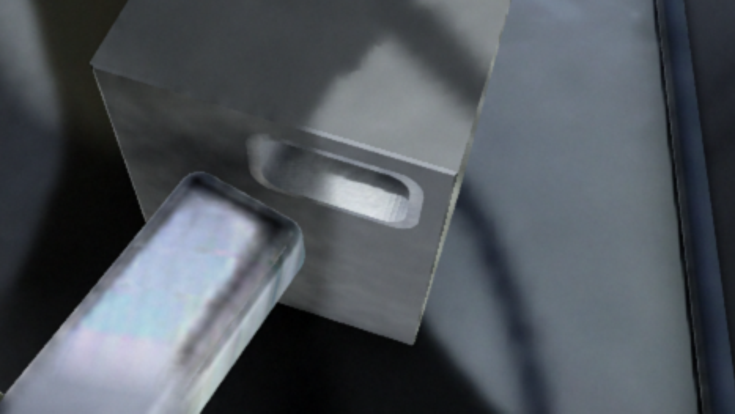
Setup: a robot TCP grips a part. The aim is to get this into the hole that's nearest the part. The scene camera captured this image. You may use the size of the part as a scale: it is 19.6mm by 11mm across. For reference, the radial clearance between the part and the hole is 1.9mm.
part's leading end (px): (254, 207)

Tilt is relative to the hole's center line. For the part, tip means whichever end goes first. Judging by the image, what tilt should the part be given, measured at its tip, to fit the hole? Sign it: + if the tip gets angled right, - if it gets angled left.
-13°

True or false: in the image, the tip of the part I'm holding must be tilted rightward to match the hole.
False
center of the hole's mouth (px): (333, 182)
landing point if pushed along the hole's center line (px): (278, 151)

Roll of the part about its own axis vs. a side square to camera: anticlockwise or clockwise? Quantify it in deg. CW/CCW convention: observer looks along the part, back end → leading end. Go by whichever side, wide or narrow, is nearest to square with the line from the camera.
22° anticlockwise
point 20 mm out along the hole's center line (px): (285, 305)
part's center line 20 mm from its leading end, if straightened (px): (195, 340)

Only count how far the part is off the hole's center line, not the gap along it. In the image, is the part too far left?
Yes

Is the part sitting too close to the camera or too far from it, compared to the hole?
Too close

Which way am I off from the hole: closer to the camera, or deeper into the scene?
Closer to the camera.
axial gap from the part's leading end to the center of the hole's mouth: 9.6 mm
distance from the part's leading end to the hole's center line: 9.7 mm
